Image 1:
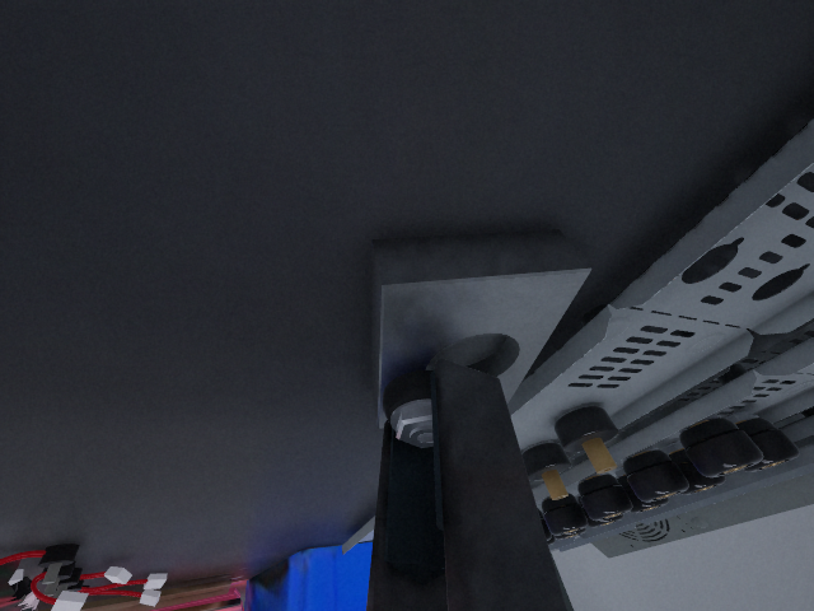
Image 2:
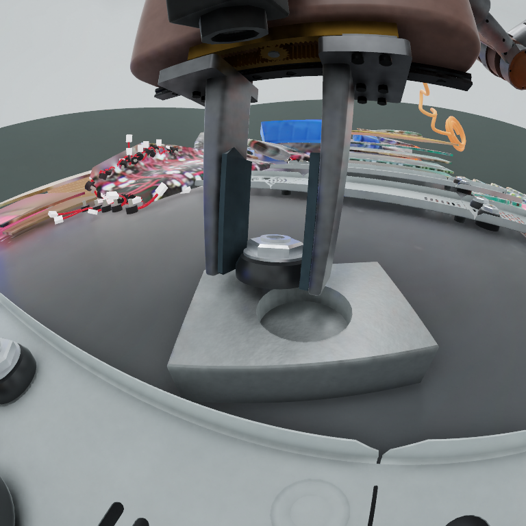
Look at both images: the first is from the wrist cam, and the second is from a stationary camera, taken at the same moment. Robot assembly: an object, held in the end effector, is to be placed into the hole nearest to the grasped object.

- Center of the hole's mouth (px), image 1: x=472, y=364
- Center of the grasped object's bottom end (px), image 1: x=425, y=396
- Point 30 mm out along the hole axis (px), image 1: x=506, y=453
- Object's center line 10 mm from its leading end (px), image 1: x=427, y=423
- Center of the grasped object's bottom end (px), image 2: x=273, y=275
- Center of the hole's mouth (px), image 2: x=304, y=308
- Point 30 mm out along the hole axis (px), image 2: x=306, y=224
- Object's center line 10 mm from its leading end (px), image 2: x=275, y=250
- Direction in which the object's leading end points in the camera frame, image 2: [-0.03, 0.96, 0.28]
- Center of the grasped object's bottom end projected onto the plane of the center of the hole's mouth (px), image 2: x=274, y=284
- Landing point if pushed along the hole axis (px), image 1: x=422, y=385

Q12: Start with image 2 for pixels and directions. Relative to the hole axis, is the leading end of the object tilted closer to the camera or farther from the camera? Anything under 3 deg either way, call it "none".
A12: Closer

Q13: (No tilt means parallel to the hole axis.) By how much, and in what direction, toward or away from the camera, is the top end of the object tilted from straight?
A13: 11° away from the camera

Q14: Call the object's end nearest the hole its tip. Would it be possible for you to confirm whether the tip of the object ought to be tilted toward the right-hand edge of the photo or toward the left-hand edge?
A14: It ought to be tilted toward the right-hand edge.

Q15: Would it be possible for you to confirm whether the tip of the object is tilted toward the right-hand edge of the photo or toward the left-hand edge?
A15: It is tilted toward the left-hand edge.

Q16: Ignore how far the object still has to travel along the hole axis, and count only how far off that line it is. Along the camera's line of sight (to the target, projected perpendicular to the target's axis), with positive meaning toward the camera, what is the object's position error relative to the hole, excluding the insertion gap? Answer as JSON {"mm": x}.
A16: {"mm": -15.6}

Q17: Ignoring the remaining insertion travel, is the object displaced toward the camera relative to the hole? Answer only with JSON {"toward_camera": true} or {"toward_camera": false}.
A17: {"toward_camera": false}

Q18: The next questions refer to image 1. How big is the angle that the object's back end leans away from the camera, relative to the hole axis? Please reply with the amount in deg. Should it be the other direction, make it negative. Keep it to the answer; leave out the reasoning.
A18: -8

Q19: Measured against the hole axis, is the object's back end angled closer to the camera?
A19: Yes

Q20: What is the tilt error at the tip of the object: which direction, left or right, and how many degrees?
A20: Right, 9°
